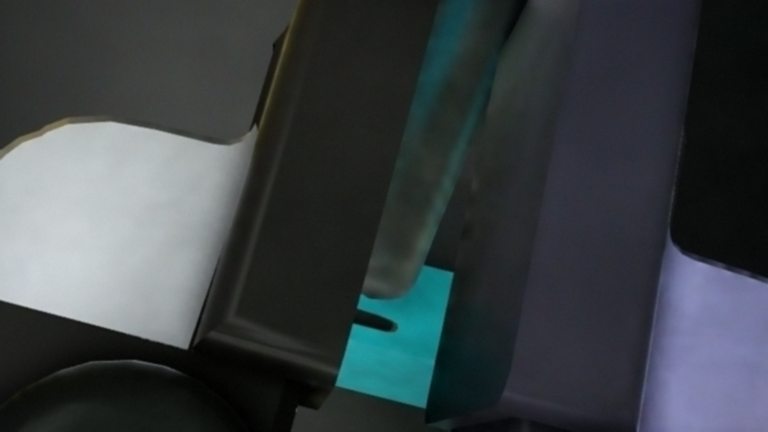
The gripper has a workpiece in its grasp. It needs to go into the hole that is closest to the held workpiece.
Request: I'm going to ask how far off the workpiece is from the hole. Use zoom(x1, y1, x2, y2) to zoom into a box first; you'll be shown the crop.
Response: zoom(170, 100, 470, 400)
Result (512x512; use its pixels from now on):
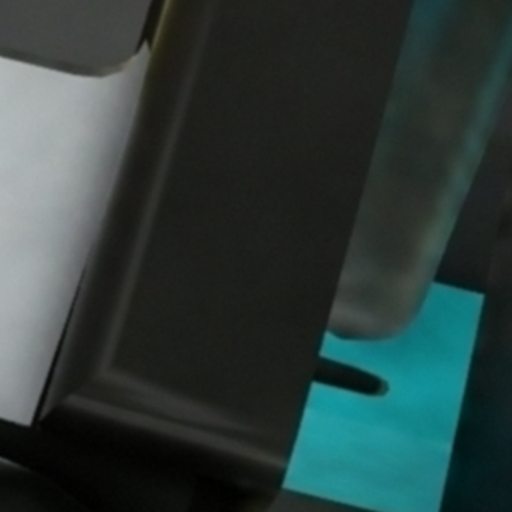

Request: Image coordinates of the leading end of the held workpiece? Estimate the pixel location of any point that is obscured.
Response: [327, 327]

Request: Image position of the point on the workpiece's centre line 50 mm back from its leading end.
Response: [399, 112]

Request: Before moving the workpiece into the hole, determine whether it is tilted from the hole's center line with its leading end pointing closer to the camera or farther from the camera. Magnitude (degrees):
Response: Farther, 5°

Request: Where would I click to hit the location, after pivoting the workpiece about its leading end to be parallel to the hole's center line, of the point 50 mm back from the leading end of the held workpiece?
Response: [393, 58]

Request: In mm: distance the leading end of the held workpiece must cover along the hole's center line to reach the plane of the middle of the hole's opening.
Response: 18.3 mm

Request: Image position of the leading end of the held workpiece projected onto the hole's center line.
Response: [327, 306]

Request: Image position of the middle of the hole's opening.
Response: [312, 367]

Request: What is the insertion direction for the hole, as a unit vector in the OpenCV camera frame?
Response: [-0.12, 0.45, 0.88]

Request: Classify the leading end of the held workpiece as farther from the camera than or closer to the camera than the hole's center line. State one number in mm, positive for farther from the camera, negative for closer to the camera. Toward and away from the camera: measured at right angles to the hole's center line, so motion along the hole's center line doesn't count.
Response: -2.3

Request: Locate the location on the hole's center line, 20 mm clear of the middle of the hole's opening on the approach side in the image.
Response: [328, 299]

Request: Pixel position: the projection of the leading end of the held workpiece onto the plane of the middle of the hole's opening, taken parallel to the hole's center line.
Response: [312, 387]
